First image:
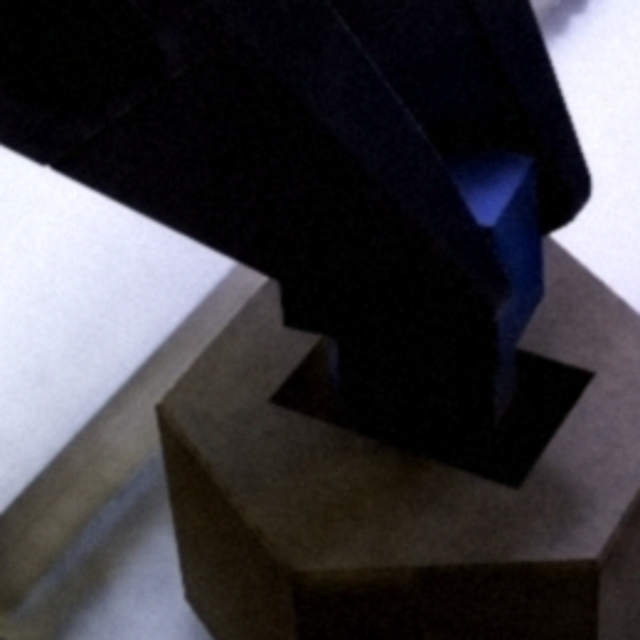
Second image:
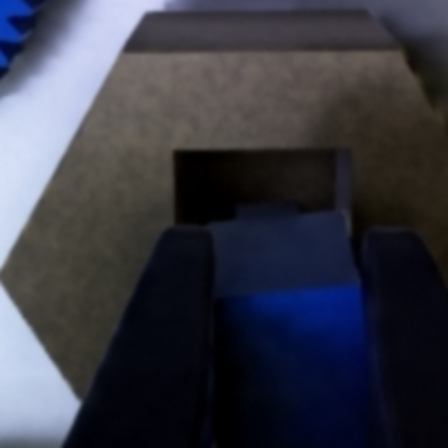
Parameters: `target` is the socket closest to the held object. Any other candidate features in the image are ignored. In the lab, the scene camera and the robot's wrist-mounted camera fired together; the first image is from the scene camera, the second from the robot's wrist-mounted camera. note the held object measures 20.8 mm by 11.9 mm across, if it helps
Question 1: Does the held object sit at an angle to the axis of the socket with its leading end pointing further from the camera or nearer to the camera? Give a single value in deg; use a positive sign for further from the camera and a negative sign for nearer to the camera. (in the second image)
-2
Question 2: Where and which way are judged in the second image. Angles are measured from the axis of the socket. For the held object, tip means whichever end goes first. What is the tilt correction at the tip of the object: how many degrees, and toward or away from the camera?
2° away from the camera
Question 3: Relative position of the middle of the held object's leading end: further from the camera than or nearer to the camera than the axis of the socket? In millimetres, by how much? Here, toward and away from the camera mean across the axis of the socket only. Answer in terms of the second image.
0.3 mm further
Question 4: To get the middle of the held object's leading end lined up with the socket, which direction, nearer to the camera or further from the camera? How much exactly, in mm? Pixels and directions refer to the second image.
0.3 mm nearer
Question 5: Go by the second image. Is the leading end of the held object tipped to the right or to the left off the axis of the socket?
right
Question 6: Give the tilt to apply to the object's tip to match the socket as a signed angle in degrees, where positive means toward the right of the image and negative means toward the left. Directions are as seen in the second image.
-2°
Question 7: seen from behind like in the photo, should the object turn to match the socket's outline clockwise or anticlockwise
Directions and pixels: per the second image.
clockwise
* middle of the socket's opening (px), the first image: (431, 387)
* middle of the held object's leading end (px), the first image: (419, 396)
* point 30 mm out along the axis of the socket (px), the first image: (419, 129)
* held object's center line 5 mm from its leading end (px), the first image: (416, 354)
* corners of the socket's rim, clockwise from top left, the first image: (354, 296), (596, 373), (517, 490), (267, 401)
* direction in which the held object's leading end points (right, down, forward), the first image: [0.11, 0.82, 0.56]
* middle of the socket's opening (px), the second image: (262, 277)
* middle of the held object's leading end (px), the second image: (285, 280)
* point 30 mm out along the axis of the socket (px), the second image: (274, 432)
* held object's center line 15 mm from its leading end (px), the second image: (288, 352)
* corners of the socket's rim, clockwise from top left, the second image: (173, 149), (351, 148), (348, 399), (178, 400)
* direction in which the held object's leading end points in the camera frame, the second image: [0.04, -0.23, 0.97]
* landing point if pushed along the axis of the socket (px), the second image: (285, 277)
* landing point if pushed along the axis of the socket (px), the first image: (420, 401)
